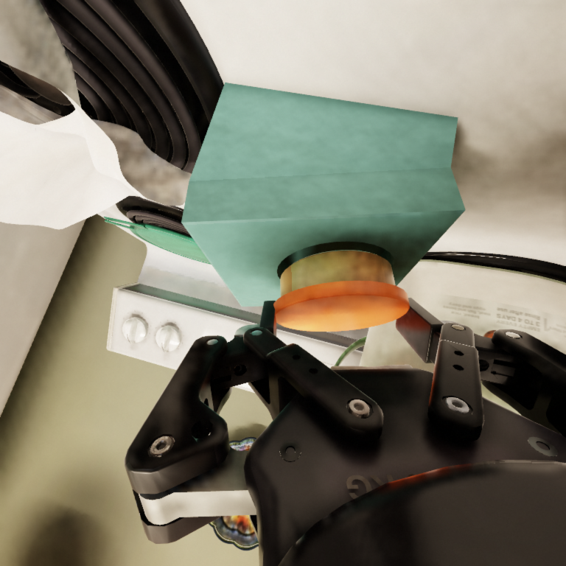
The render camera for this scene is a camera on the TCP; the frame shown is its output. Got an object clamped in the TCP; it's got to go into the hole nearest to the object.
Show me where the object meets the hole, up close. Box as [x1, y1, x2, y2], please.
[190, 160, 430, 400]
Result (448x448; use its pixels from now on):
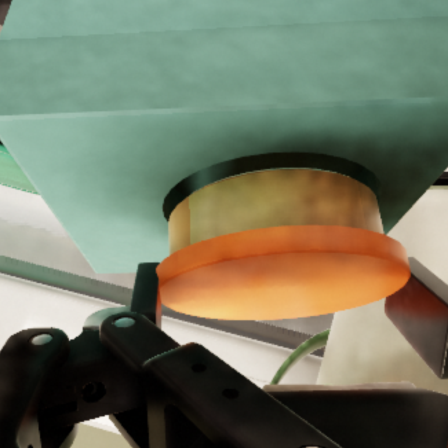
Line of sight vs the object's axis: 66°
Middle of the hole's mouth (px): (268, 208)
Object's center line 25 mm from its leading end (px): (276, 286)
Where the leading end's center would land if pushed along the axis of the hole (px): (268, 213)
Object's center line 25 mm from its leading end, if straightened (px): (275, 286)
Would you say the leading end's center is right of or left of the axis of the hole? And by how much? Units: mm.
0 mm
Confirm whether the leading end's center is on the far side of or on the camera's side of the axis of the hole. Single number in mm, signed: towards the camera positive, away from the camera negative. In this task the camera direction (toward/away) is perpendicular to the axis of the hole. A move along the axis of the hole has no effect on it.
-4
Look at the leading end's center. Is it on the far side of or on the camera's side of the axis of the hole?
Far side
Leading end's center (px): (268, 216)
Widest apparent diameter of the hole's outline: 220 px
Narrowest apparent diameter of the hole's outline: 93 px
